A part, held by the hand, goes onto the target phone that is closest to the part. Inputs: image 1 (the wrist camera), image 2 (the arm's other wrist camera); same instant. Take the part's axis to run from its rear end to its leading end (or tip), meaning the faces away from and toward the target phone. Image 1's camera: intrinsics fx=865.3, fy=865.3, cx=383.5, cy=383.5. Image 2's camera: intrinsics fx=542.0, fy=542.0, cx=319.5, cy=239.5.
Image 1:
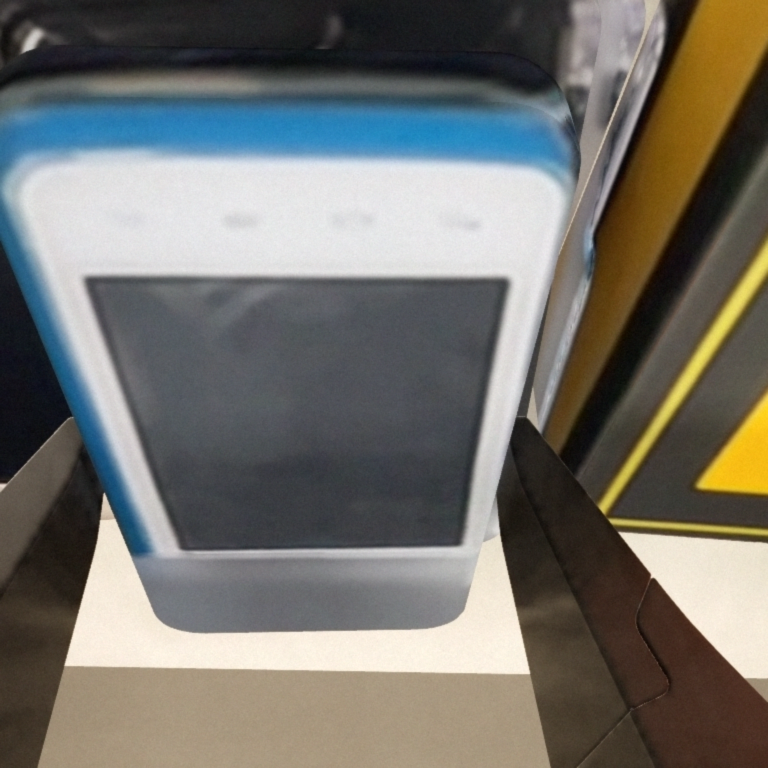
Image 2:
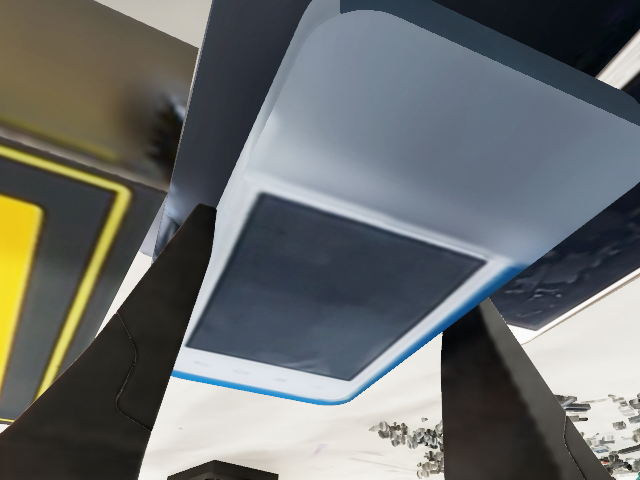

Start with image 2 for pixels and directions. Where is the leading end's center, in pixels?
(338,257)
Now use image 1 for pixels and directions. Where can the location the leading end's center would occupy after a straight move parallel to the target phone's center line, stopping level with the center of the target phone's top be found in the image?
(309,327)
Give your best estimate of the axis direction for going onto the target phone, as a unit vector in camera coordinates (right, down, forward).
[0.00, -0.78, 0.62]
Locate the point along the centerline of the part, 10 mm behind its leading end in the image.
(300,465)
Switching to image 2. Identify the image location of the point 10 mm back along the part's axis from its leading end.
(338,293)
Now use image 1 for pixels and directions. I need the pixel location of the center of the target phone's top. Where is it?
(326,362)
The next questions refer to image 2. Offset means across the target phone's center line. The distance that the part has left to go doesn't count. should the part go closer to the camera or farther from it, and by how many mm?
closer to the camera, 9.5 mm
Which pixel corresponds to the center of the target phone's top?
(342,173)
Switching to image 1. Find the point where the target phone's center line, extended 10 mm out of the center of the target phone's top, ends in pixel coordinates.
(323,407)
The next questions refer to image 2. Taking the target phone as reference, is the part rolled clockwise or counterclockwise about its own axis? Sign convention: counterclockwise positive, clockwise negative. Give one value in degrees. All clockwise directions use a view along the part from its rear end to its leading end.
-3.1
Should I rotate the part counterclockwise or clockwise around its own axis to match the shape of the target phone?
counterclockwise
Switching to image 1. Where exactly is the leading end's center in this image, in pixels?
(302,411)
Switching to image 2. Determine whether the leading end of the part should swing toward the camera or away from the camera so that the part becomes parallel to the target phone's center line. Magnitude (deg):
0.9 degrees toward
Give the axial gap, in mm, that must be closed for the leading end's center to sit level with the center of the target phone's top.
17.7 mm
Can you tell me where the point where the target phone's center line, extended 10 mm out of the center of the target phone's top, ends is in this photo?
(343,205)
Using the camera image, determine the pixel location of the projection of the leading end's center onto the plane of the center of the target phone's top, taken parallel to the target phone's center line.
(336,200)
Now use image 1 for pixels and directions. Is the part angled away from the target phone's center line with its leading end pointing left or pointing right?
left
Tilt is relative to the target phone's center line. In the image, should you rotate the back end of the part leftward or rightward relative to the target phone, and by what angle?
Leftward, 2.2°
